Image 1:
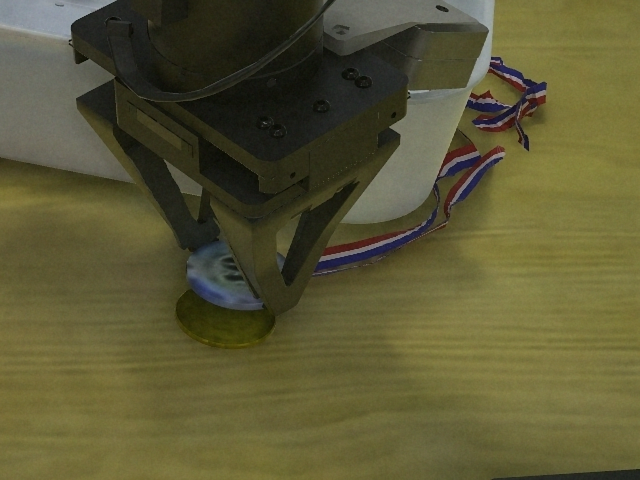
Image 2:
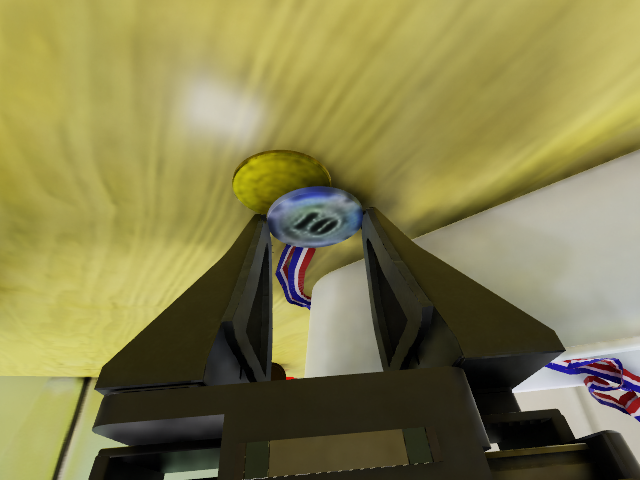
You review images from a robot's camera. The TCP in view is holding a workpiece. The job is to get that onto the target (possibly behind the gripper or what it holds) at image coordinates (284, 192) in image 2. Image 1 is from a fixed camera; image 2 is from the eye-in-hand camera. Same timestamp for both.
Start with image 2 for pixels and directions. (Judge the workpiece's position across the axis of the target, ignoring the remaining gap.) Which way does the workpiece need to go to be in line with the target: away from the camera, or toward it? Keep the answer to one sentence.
It needs to go toward the camera.
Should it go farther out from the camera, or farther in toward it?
Farther in toward the camera, 15.5 mm.
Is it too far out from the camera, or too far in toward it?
Too far out from the camera, 15.5 mm.
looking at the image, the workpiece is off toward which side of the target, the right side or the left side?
the right side
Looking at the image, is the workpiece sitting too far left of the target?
No
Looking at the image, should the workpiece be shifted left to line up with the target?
Yes
